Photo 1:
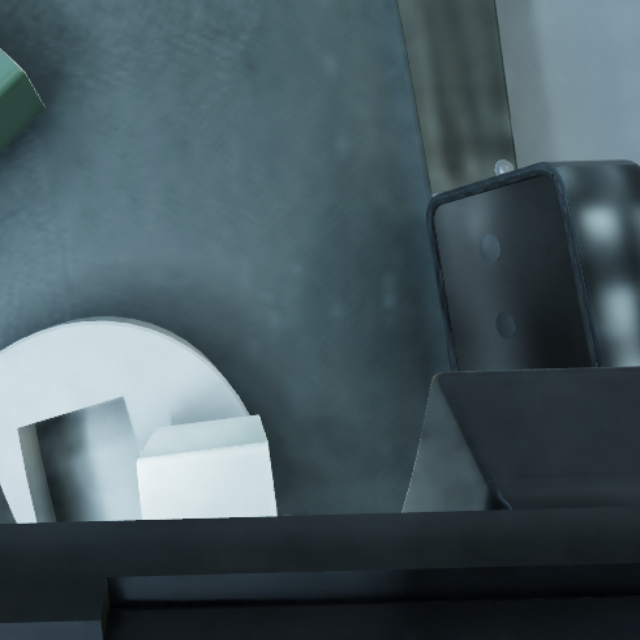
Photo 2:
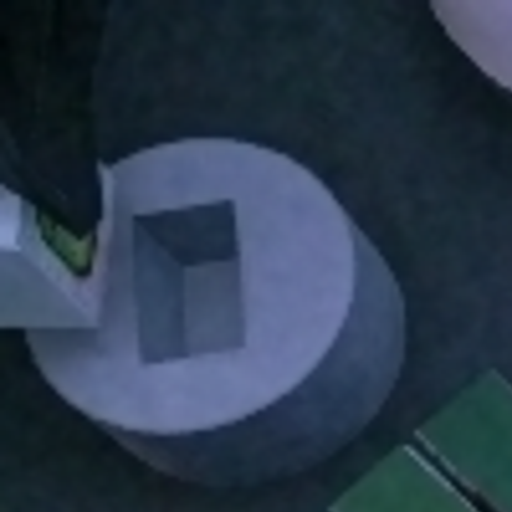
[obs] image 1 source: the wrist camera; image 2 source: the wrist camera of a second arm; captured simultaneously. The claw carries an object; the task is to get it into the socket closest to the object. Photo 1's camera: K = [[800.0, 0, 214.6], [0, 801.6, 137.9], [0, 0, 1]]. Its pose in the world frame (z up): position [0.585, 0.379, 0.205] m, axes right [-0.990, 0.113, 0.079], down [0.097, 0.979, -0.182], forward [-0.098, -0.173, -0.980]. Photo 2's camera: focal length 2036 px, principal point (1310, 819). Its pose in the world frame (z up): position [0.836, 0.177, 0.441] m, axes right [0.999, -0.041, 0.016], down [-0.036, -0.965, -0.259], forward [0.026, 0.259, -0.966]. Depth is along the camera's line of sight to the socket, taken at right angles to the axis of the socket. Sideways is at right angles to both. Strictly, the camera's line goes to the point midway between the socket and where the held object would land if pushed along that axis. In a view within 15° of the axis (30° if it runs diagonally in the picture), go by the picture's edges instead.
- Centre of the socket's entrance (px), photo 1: (93, 504)
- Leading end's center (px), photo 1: (218, 516)
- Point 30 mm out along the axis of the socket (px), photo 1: (80, 552)
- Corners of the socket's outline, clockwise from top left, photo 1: (15, 428), (125, 395), (172, 582), (59, 620)
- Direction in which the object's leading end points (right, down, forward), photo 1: [0.01, 0.21, 0.98]
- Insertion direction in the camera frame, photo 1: [-0.08, 0.18, 0.98]
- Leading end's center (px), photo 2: (57, 252)
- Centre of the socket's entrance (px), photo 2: (187, 281)
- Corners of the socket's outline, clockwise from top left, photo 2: (129, 216), (234, 199), (246, 347), (139, 366)
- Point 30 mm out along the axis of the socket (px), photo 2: (113, 208)
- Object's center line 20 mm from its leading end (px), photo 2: (11, 206)
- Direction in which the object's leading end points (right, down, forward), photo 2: [-0.11, 0.22, 0.97]
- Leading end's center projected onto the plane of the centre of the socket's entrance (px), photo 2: (76, 270)
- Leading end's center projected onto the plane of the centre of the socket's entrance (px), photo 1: (215, 506)
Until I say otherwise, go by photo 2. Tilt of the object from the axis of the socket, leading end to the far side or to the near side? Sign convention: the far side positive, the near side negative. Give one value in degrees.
5
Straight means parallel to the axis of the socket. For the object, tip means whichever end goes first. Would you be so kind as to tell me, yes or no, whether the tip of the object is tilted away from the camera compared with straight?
Yes
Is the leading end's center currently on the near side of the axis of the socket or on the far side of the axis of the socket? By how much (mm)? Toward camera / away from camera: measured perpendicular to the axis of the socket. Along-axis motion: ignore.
Far side, 20 mm
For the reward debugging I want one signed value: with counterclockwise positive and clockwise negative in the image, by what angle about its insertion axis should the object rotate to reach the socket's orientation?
9°
